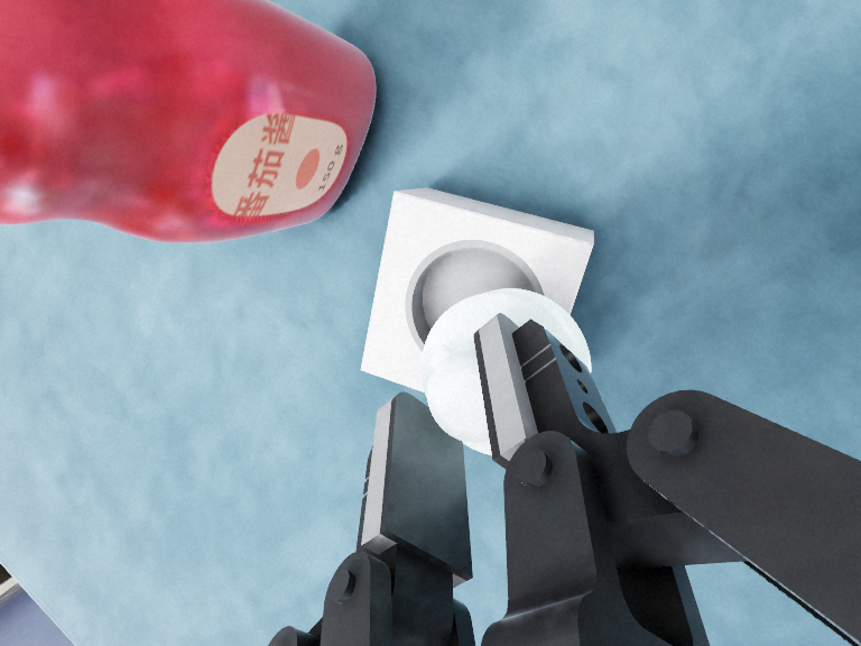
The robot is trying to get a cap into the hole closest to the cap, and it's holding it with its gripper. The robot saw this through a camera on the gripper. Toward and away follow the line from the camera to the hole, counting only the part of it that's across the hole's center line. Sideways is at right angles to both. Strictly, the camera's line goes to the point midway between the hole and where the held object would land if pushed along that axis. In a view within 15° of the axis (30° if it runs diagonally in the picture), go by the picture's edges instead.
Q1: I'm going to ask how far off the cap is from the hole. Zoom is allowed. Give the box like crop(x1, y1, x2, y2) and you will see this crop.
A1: crop(320, 170, 710, 560)
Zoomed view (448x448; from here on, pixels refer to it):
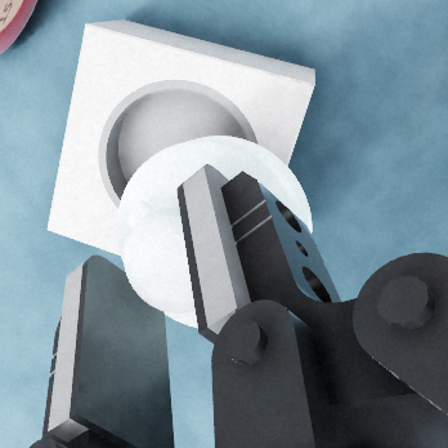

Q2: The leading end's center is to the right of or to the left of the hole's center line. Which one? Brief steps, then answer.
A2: Leading end at (221, 223), hole at (176, 163)
Gap along the axis ≈ 31.0 mm
Pushed straight in, it lands at (236, 185)
Its miss has a component of 63.5 px right
Scale that way ≈ 3.47 px/mm
Offset = 63.5 / 3.47 = 18.3 mm
Answer: right

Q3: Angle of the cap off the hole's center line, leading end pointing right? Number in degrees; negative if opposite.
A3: 10

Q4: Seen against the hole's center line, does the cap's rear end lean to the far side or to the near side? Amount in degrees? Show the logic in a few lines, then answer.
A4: If it were straight, the cap would be seen about 22° from end-on
It's seen about 20° from end-on
Its rear end leans 22 - 20 = 2° to the near side, so its leading end points to the far side
Answer: near side, 2 deg

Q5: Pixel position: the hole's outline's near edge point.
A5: (213, 99)

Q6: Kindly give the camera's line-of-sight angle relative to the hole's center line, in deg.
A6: 20 deg

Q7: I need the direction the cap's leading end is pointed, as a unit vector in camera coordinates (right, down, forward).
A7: [0.42, -0.14, 0.90]

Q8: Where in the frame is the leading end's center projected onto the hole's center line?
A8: (148, 195)
